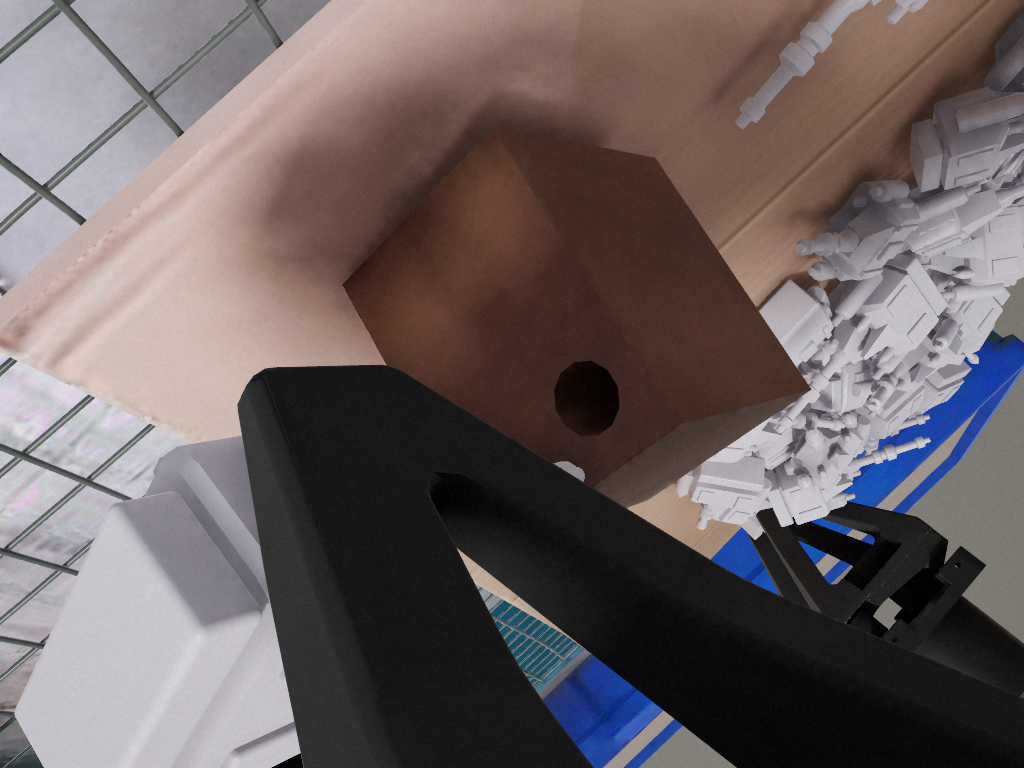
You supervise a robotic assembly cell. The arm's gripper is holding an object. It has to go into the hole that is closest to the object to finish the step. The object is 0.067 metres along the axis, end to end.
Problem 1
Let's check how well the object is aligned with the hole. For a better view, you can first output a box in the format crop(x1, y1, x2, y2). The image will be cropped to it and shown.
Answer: crop(480, 300, 810, 630)
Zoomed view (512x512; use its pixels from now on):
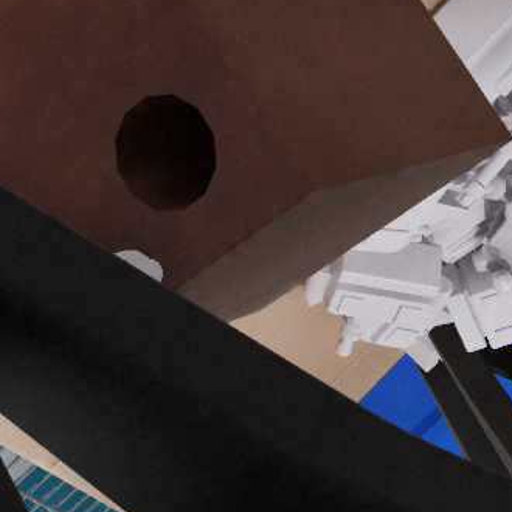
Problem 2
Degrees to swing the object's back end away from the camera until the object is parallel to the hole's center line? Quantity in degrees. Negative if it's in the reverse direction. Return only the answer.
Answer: -1
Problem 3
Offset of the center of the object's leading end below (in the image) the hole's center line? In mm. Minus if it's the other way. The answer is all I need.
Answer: 9
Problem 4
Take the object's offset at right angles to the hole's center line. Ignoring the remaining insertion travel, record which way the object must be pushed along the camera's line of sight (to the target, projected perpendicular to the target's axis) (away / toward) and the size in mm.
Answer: Away, 3 mm
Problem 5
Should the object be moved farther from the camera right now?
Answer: Yes
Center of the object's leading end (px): (151, 272)
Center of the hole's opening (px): (164, 152)
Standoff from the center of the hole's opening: 11 mm
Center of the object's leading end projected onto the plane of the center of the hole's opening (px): (217, 252)
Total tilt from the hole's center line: 1°
